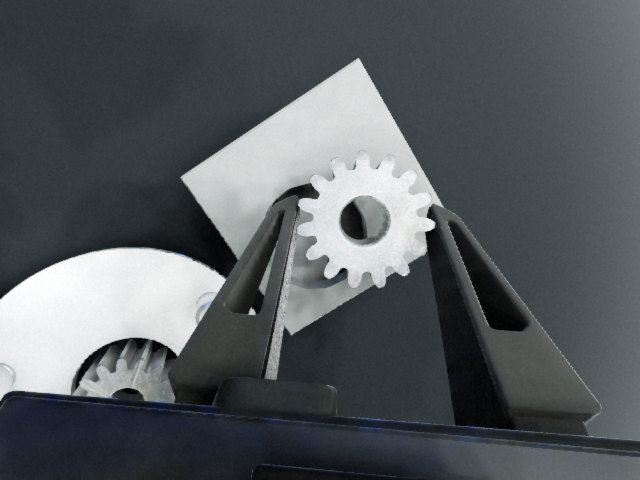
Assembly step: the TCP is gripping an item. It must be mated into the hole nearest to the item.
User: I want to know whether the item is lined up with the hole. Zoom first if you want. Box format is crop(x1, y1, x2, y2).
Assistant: crop(180, 60, 520, 400)
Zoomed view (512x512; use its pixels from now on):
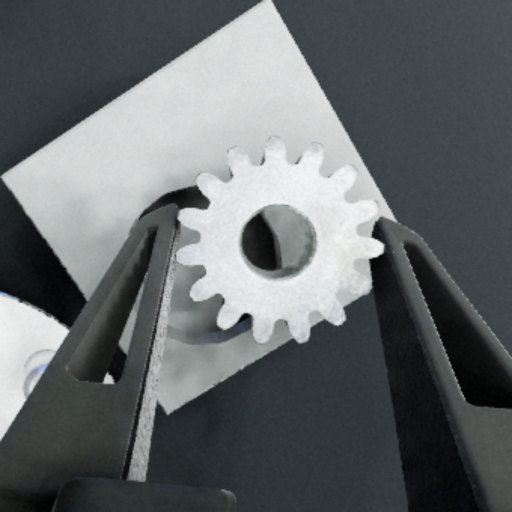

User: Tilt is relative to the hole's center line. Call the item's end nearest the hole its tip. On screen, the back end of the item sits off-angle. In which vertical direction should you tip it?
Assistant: Down

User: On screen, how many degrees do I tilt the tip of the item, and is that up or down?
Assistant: 6°, up

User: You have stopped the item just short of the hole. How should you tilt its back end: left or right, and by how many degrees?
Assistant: Right, 5°

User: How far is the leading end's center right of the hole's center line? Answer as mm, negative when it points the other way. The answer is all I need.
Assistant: +17.1

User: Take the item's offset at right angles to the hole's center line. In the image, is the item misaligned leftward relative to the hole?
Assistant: No

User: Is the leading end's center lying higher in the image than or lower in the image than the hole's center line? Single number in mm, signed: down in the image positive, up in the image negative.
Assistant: -9.4

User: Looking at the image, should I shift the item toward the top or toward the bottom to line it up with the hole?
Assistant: Shift it toward the bottom of the image.
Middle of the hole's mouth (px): (201, 267)
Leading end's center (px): (271, 240)
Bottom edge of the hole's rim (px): (202, 345)
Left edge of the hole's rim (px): (120, 267)
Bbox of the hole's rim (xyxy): [121, 185, 281, 344]
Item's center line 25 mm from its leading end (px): (278, 242)
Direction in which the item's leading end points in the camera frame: [0.06, -0.07, 1.00]
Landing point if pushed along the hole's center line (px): (262, 233)
